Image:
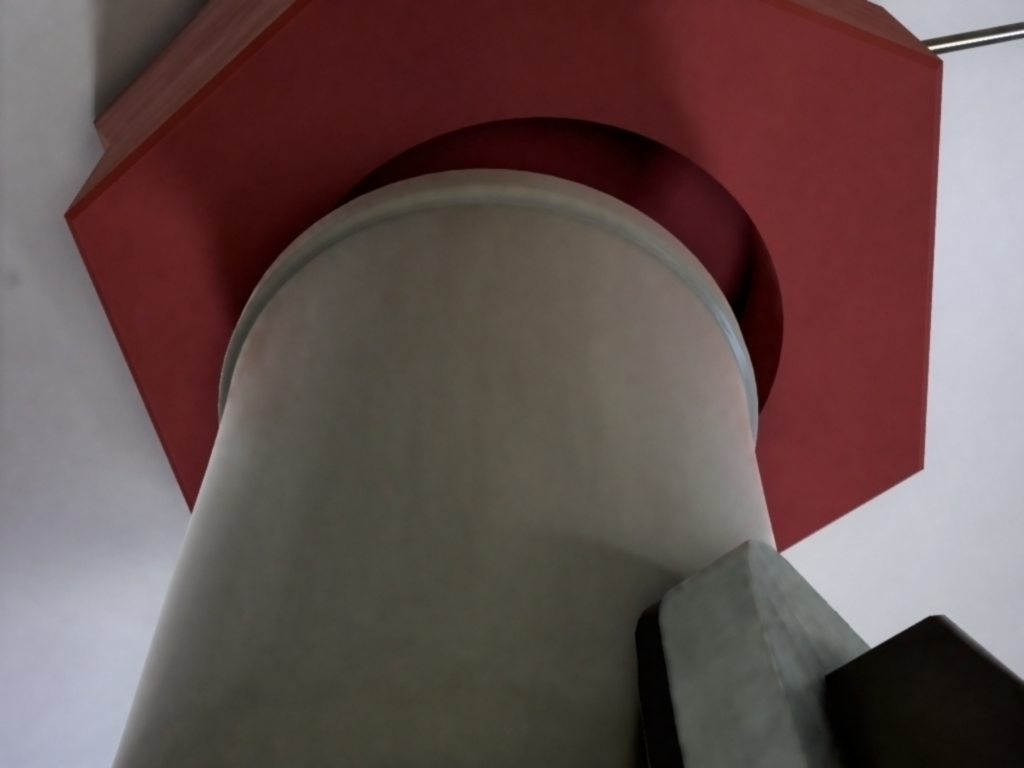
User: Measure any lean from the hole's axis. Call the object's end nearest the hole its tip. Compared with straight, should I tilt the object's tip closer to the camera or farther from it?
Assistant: Closer to the camera.
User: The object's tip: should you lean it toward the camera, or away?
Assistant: toward
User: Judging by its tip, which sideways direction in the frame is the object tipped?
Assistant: Right
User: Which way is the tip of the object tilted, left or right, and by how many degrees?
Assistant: Right, 3 degrees
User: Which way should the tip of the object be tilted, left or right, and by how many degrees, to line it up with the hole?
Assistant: Left, 3 degrees
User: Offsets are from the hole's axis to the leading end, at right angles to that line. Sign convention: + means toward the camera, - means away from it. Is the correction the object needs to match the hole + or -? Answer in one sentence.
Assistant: The correction is -.
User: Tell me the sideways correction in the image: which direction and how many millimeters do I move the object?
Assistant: Right, 4 mm
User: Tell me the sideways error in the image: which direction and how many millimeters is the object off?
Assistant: Left, 4 mm
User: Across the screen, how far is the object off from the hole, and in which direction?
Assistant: 4 mm to the left
